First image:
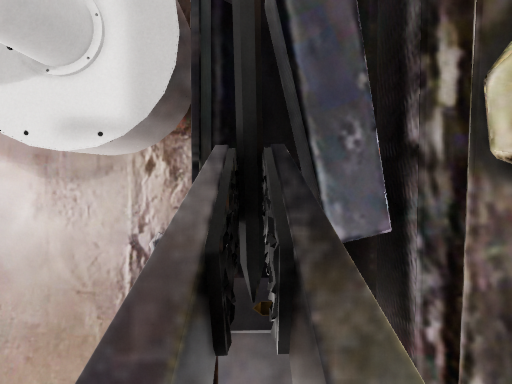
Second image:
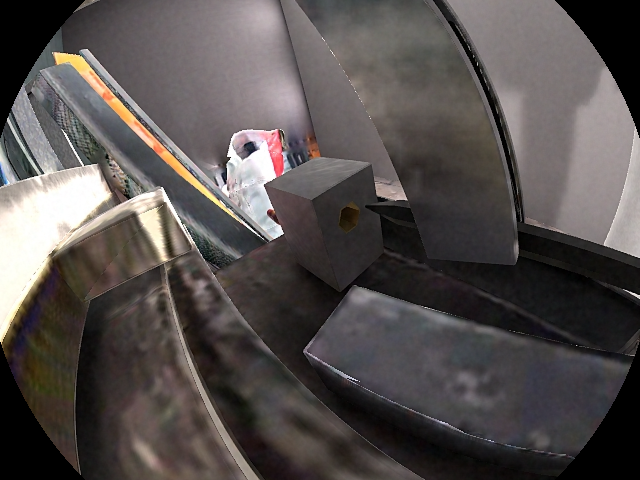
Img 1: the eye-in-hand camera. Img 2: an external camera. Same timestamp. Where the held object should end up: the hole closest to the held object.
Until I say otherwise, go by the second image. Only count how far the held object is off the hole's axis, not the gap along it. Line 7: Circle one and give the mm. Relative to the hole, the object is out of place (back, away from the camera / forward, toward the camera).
Back, away from the camera, 2.4 mm

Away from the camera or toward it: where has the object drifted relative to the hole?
Away from it

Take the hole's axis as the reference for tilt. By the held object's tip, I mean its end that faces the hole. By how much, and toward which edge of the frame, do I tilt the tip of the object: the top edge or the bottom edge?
6° toward the top edge

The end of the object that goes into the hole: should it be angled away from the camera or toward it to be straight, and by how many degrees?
Toward the camera, 2°

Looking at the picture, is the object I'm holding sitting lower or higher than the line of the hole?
higher
